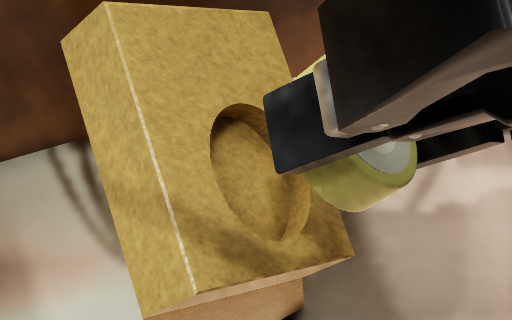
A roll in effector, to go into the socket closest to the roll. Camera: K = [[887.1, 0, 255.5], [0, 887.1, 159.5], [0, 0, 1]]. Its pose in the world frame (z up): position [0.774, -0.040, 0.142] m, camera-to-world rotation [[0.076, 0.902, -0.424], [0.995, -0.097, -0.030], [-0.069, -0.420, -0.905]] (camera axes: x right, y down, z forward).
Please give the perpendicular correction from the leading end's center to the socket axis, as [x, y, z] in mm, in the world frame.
[-2.5, -1.0, 1.0]
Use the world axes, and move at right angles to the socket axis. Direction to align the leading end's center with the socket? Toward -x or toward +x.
-x
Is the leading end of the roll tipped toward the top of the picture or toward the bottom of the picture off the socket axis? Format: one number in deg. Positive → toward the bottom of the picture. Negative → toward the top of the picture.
5
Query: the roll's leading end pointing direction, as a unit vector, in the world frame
[0.08, -0.67, -0.73]
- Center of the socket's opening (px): (261, 170)
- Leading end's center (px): (328, 145)
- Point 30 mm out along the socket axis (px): (332, 131)
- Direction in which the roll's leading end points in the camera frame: [-0.61, 0.45, 0.65]
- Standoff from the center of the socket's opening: 26.7 mm
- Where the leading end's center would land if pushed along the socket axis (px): (266, 179)
